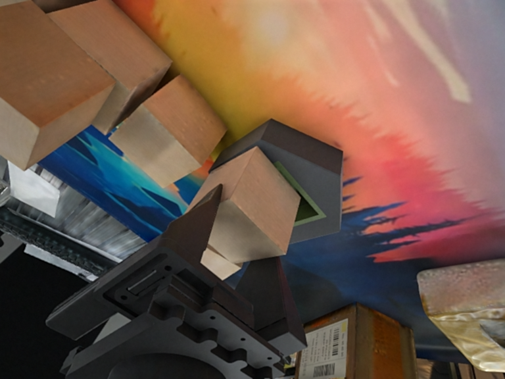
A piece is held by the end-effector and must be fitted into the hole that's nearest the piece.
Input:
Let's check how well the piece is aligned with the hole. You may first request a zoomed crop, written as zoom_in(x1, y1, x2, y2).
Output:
zoom_in(100, 50, 340, 290)
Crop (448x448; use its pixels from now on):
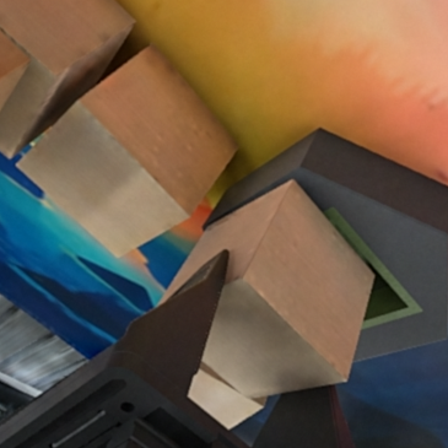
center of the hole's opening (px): (324, 284)
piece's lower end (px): (289, 249)
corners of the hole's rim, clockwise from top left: (244, 262), (332, 218), (409, 307), (319, 335)
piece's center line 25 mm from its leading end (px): (272, 288)
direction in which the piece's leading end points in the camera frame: [0.31, -0.68, 0.67]
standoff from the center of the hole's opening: 2.3 mm
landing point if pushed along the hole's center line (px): (290, 246)

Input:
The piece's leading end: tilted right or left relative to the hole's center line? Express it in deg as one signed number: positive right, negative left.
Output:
0

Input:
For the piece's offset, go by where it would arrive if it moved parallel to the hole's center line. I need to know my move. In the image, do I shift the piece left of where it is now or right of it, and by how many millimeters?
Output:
Right of it, 21.9 mm

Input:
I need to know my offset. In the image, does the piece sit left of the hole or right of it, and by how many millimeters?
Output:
Left of it, 21.9 mm

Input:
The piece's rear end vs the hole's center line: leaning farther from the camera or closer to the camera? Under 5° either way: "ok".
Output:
ok

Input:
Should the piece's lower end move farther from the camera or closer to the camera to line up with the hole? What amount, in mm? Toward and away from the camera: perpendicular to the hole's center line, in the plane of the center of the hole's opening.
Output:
15.8 mm farther

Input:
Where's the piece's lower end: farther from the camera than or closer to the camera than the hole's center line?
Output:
closer

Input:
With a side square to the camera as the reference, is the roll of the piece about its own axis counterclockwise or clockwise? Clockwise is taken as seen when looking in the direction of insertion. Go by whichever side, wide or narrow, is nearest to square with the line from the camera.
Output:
clockwise
